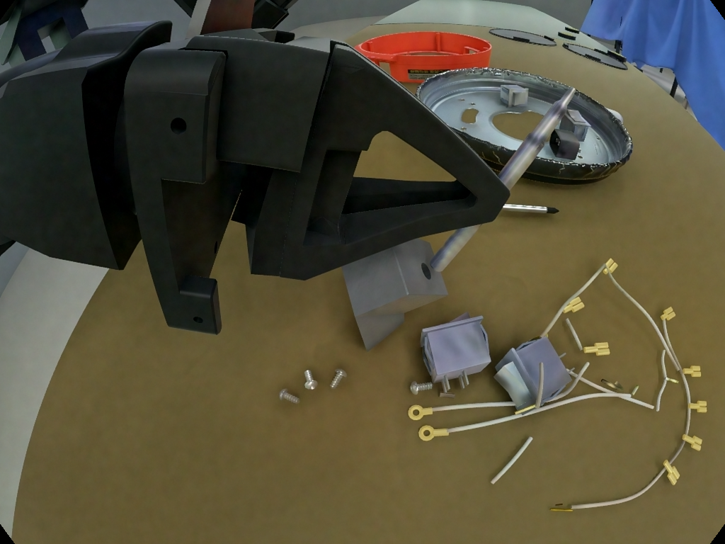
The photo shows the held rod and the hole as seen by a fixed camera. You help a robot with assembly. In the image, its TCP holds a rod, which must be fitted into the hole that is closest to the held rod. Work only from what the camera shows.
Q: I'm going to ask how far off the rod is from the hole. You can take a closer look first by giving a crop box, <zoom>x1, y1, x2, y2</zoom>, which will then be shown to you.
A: <zoom>390, 190, 500, 300</zoom>
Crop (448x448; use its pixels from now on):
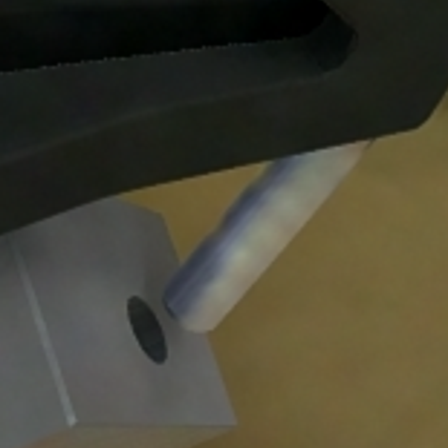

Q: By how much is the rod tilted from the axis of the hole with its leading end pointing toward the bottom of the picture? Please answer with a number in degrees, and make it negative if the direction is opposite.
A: 21

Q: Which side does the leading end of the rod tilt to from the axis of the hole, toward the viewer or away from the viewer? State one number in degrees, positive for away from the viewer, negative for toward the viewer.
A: 12

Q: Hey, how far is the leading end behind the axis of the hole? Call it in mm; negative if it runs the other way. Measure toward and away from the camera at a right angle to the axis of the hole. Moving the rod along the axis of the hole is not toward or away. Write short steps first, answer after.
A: Leading end at x=185, y=312, hole at x=147, y=329
Gap along the axis ≈ 4.7 mm
Pushed straight in, it lands at x=148, y=328
Its miss has a component of 1.4 px away from the viewer
Scale that way ≈ 3.35 px/mm
Offset = 1.4 / 3.35 = 0.4 mm
Answer: 0.4

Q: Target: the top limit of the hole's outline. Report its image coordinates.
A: x=131, y=295

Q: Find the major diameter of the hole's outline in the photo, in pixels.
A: 74 px

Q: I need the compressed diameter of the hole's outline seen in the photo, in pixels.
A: 27 px

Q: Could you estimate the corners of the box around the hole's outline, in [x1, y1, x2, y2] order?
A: [127, 296, 167, 364]

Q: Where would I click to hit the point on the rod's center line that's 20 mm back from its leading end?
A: x=295, y=181

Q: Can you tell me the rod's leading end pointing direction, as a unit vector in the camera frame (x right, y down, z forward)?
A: [-0.44, 0.65, 0.62]

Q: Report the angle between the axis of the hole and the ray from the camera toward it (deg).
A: 68°

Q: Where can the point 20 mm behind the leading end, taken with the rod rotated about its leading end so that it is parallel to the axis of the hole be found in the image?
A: x=347, y=236
